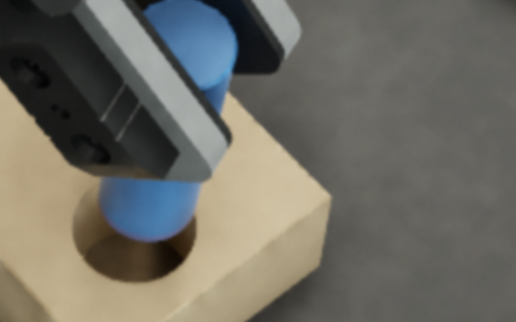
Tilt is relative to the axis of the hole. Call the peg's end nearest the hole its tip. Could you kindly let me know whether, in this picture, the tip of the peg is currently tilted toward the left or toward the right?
The tip is tilted toward the left.

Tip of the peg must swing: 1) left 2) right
2

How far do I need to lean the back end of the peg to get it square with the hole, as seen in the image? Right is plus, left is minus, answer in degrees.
-5°

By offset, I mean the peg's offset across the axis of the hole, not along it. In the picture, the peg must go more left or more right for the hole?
More left

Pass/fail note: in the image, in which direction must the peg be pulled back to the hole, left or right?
Left

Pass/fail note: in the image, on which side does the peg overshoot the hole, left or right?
Right

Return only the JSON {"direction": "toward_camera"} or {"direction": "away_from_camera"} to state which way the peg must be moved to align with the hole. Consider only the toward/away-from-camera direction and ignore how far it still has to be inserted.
{"direction": "toward_camera"}

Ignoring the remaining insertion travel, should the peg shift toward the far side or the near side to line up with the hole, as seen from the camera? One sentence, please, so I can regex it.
It should shift toward the near side.

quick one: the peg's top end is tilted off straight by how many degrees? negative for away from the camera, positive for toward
+2°

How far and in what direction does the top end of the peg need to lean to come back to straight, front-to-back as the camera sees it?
2° away from the camera

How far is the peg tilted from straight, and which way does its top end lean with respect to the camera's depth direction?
2 degrees, top end toward the camera
